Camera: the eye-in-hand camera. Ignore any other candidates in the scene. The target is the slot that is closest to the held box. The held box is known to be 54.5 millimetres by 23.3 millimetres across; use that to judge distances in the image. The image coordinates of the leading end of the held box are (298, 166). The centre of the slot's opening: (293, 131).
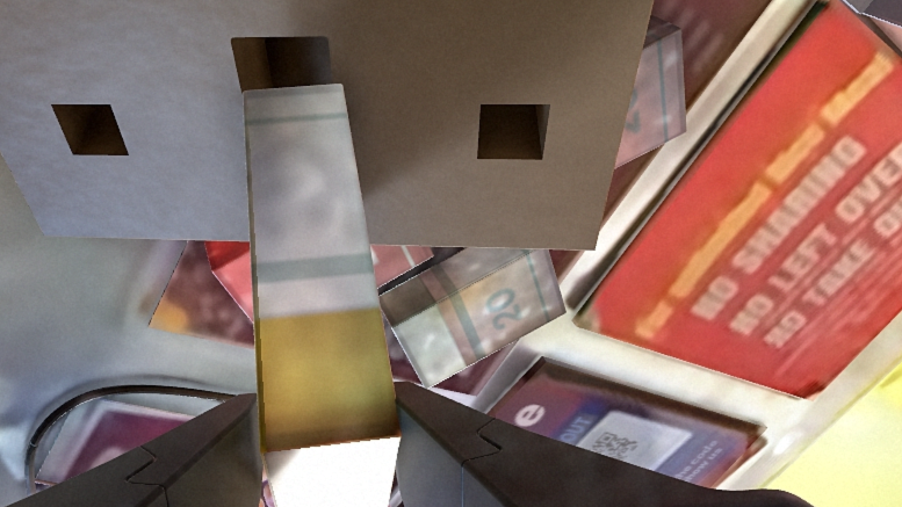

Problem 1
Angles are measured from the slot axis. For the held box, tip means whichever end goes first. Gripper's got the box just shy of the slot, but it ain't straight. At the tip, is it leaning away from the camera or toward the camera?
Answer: Toward

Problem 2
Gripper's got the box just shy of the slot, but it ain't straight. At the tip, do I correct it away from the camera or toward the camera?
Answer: Away

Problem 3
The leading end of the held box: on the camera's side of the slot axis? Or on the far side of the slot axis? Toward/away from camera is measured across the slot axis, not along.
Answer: Far side

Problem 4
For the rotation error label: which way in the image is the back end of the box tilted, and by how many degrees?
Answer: Right, 16°

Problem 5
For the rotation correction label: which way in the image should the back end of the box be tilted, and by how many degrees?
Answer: Left, 16°

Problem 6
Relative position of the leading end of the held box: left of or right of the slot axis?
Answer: Right

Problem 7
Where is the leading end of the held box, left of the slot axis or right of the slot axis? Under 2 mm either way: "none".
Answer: Right

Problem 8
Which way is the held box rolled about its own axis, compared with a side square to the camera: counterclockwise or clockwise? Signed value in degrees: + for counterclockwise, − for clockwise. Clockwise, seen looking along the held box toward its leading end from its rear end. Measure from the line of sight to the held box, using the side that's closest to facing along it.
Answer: -1

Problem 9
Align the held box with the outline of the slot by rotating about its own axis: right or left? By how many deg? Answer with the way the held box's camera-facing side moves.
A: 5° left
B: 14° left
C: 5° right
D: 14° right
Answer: A

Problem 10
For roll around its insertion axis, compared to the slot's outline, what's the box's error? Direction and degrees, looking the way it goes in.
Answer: Clockwise 5°
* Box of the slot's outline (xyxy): [229, 36, 346, 209]
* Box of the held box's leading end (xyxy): [241, 82, 343, 232]
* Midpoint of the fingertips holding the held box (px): (330, 404)
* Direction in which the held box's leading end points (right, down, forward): [-0.12, -0.81, 0.57]
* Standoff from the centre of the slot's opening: 11.2 mm
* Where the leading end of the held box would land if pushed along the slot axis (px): (305, 140)
